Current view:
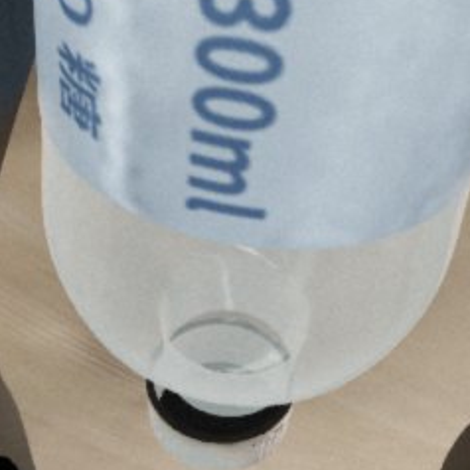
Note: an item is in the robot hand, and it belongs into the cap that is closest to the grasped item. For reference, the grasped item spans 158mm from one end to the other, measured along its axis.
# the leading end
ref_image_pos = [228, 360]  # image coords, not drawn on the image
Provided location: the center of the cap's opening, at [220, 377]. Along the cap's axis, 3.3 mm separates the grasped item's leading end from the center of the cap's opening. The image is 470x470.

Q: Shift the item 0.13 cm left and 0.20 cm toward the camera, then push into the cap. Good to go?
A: Not yet. Tilt the item's back end 2° left and 3° away from the camera, pivoting on its leading end. Then make that move, and slide it straight in.
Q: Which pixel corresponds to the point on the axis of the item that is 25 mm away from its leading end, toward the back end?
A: [238, 289]
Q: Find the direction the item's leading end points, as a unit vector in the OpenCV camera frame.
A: [-0.09, 0.81, 0.58]
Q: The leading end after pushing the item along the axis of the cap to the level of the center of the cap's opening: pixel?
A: [227, 369]
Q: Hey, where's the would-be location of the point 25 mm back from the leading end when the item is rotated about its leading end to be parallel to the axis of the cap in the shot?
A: [232, 283]
